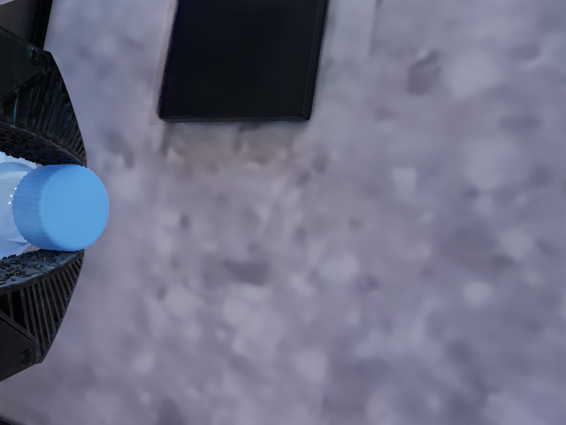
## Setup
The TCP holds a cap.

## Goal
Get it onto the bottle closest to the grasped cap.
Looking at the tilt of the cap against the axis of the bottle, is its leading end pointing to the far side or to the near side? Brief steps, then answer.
If it were straight, the cap would be seen about 35° from end-on
It's seen about 38° from end-on
Its tail end leans 38 - 35 = 3° to the far side, so its leading end points to the near side
Answer: Near side
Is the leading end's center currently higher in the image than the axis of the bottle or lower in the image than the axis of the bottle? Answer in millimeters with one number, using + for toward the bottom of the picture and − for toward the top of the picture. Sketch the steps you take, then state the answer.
Leading end at (50, 207), bottle at (28, 207)
Gap along the axis ≈ 5.0 mm
Pushed straight on, it lands at (42, 206)
Its miss has a component of 2.3 px toward the top of the picture
Scale that way ≈ 2.78 px/mm
Offset = 2.3 / 2.78 = 0.8 mm
Answer: -0.8
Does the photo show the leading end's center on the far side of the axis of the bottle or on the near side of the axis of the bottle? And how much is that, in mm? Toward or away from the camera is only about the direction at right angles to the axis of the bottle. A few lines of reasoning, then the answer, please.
Leading end at (50, 207), bottle at (28, 207)
Gap along the axis ≈ 5.0 mm
Pushed straight on, it lands at (42, 206)
Its miss has a component of 13.0 px to the far side
Scale that way ≈ 2.55 px/mm
Offset = 13.0 / 2.55 = 5.1 mm
Answer: 5.1 mm to the far side
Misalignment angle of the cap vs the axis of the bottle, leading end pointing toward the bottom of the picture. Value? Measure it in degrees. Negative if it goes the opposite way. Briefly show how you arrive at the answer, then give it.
Leading end at (50, 207)
10 mm back along its center line: (70, 207)
If it were straight, that would be at (68, 209)
The difference has a component of 1.8 px toward the top of the picture
At about 2.86 px/mm, that's 1.8 / 2.86 = 0.6 mm
Its tail end leans asin(0.6 / 10) = 3° that way, so its leading end points toward the bottom of the picture
Answer: 3
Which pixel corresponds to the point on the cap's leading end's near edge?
(11, 202)
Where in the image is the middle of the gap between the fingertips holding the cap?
(70, 207)
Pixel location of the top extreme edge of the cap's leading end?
(54, 165)
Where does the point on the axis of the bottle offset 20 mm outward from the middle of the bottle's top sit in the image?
(64, 211)
